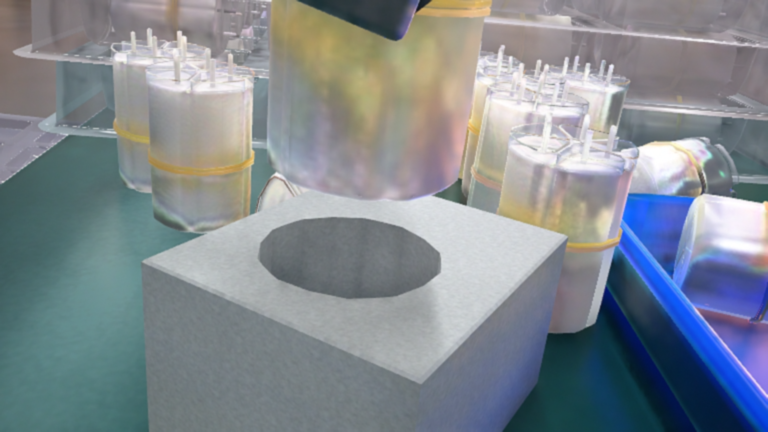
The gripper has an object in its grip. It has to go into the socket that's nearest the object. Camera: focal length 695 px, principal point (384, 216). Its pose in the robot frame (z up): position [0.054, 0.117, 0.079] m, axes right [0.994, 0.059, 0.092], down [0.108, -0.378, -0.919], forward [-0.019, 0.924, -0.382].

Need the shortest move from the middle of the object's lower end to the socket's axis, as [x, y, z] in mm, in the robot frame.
[-1.8, 9.7, 0.0]
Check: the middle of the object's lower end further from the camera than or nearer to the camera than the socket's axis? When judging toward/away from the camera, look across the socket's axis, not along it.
Nearer
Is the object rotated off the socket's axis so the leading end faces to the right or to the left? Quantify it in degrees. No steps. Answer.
Left, 1°
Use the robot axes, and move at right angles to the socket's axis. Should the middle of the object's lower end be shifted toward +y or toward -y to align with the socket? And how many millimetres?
+y, 10 mm
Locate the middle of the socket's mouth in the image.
(350, 252)
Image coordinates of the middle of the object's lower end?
(362, 169)
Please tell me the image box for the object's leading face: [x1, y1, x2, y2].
[268, 141, 456, 204]
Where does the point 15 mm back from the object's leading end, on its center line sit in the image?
(369, 95)
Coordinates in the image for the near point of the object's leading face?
(360, 204)
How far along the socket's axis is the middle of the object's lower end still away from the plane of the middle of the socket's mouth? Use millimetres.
23 mm
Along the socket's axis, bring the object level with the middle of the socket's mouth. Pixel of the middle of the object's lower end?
(354, 273)
